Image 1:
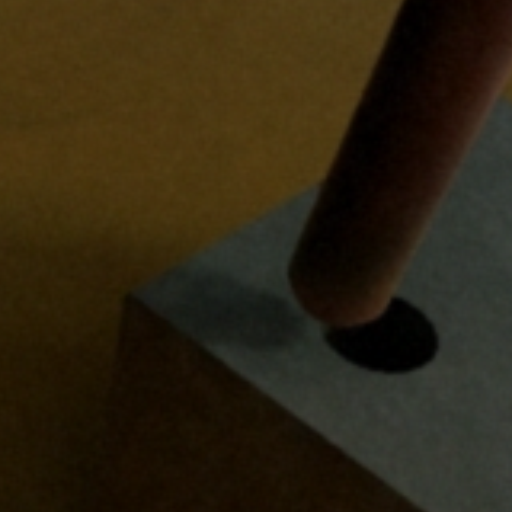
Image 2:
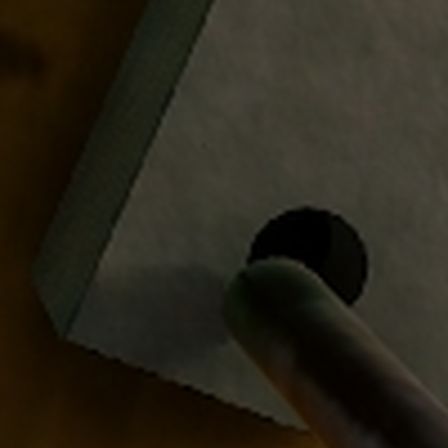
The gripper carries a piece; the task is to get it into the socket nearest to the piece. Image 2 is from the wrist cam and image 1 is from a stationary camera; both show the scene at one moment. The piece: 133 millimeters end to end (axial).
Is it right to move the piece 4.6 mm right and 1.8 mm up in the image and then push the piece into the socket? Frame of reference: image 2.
No. Tilt the piece's rear end 8° left and 10° up in the image, pivoting on its leading end. Then make that move, and guide it straight in.
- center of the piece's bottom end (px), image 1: [331, 294]
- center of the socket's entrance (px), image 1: [378, 330]
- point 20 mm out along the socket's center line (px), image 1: [428, 150]
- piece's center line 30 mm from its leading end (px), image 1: [444, 60]
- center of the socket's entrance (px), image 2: [308, 266]
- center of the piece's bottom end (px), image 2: [264, 297]
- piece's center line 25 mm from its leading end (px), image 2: [366, 411]
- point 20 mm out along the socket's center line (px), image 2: [355, 310]
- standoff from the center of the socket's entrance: 3.8 mm
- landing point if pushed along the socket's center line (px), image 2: [257, 288]
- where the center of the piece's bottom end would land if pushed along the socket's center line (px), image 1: [323, 326]
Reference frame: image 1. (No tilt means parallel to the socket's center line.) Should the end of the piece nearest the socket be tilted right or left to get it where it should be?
right
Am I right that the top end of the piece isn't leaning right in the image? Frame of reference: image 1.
No
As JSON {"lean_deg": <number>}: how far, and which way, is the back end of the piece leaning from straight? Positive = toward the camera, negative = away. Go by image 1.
{"lean_deg": 11}
